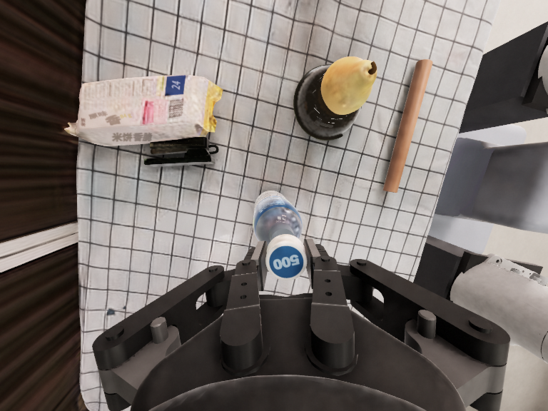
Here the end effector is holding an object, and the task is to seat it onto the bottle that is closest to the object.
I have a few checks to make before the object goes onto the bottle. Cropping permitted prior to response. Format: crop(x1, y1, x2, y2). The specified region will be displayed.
crop(250, 190, 350, 290)
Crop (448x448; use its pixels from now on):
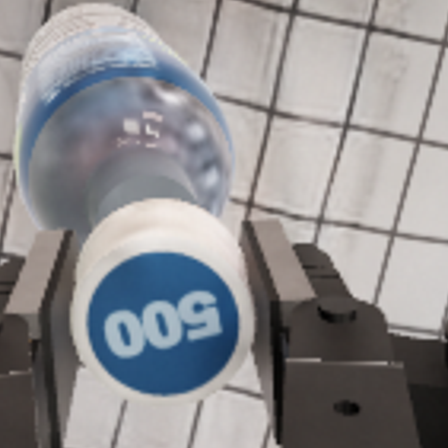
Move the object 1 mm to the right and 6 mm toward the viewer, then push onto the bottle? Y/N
No. That move goes the wrong way. Swing the object's back end 6° to the right and 4° away from the viewer, pivoting on its leading end. Move the object 1 mm to the right and 6 mm away from the viewer. Then slide it straight on.
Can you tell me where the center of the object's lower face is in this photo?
(161, 281)
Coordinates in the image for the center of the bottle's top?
(148, 227)
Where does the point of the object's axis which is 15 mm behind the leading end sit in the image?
(162, 318)
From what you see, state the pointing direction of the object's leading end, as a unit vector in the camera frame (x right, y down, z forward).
[0.05, -0.16, 0.99]
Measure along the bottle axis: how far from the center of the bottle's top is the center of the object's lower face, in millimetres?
40 mm
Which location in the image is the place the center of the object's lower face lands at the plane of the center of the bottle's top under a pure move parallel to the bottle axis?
(135, 207)
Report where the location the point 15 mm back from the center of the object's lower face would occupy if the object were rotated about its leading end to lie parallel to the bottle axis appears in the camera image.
(174, 320)
